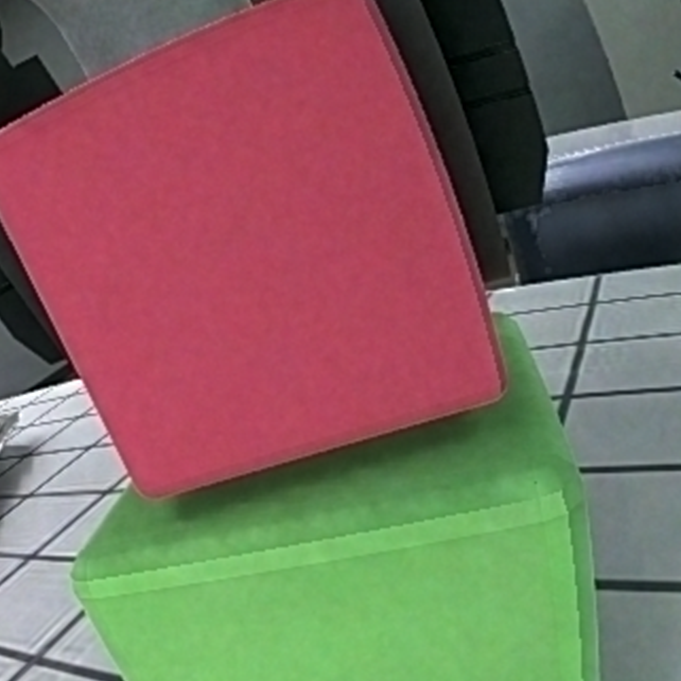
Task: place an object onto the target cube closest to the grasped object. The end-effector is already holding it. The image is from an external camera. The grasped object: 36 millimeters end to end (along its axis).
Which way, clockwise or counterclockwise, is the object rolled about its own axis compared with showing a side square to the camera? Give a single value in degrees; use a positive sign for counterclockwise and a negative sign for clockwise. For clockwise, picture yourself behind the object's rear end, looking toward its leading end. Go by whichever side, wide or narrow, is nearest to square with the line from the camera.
-7

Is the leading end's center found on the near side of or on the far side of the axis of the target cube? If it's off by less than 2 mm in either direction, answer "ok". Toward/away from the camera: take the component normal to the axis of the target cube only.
ok

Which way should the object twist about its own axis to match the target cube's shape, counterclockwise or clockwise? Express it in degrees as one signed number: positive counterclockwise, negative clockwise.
-7

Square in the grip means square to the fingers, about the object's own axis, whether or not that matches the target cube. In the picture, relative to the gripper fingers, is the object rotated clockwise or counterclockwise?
It's rotated counterclockwise.

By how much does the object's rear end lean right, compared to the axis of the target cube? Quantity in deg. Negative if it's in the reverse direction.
0

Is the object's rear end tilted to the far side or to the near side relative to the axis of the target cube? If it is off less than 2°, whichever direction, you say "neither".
neither

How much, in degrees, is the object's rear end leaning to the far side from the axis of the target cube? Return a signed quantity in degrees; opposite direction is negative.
-1
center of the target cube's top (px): (321, 411)
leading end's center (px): (322, 386)
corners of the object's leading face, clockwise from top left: (201, 380), (447, 300), (516, 402), (139, 510)
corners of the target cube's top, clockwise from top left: (193, 388), (504, 302), (570, 464), (57, 566)
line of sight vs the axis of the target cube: 70°
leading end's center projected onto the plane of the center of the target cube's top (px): (330, 409)
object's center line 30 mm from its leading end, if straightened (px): (213, 123)
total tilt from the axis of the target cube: 1°
